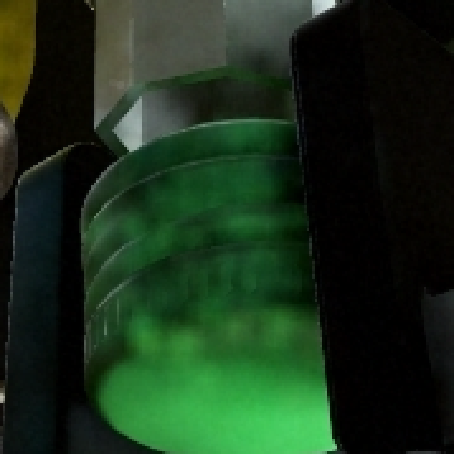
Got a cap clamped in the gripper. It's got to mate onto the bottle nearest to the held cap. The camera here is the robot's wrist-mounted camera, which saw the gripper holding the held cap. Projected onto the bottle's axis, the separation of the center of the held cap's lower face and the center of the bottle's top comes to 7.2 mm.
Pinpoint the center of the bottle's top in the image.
[220, 131]

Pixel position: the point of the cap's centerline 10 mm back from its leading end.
[250, 311]

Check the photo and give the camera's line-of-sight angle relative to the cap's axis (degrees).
57

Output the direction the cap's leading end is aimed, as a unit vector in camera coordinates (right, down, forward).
[-0.02, -0.79, 0.61]

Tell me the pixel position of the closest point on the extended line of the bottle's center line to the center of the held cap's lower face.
[223, 209]

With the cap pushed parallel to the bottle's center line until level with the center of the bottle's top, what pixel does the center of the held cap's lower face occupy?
[240, 122]

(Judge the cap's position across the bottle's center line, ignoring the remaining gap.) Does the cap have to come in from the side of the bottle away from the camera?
No

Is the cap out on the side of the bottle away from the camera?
No

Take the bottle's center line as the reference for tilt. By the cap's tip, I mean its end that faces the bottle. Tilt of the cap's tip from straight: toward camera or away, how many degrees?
Away, 6°

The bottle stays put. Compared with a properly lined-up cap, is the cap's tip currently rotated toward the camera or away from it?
The tip is rotated 6° away from the camera.

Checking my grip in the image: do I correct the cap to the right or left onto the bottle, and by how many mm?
Left, 1.6 mm

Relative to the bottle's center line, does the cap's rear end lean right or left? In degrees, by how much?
1 deg right
